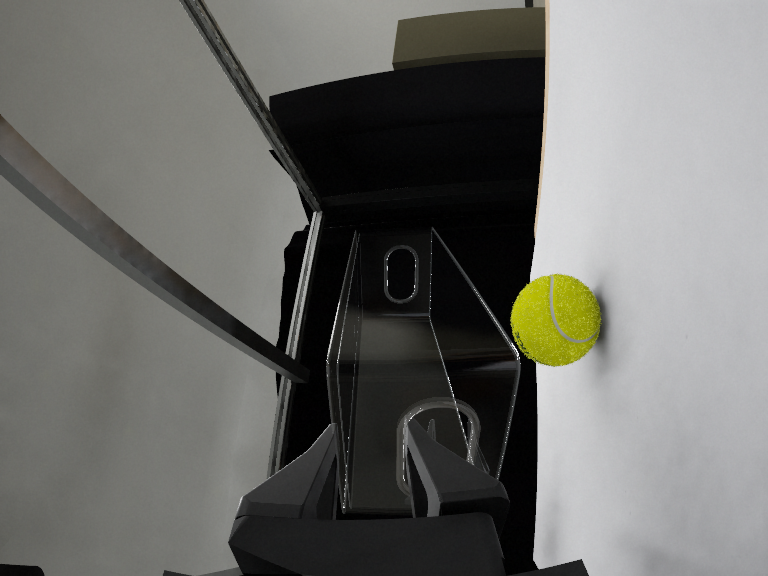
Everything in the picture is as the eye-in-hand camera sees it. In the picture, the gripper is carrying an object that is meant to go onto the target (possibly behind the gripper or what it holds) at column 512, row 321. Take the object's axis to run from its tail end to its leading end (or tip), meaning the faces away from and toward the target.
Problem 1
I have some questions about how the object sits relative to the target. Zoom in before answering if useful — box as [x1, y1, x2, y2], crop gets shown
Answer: [270, 116, 730, 576]
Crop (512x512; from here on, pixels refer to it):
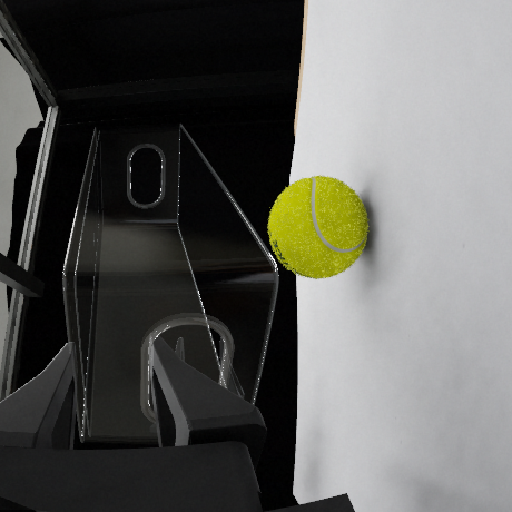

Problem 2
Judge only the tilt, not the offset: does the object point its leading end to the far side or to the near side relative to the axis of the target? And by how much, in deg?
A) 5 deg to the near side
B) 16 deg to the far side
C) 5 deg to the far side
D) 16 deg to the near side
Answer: B

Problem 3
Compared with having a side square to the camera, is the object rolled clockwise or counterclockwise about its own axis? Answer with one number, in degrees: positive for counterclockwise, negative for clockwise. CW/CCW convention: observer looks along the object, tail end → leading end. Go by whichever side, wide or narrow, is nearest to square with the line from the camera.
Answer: -26
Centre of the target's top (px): (269, 228)
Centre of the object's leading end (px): (205, 236)
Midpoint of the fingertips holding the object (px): (112, 349)
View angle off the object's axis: 79 deg
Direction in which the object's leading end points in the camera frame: [1.00, -0.02, 0.02]
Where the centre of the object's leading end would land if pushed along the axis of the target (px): (270, 234)
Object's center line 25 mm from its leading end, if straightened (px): (166, 237)
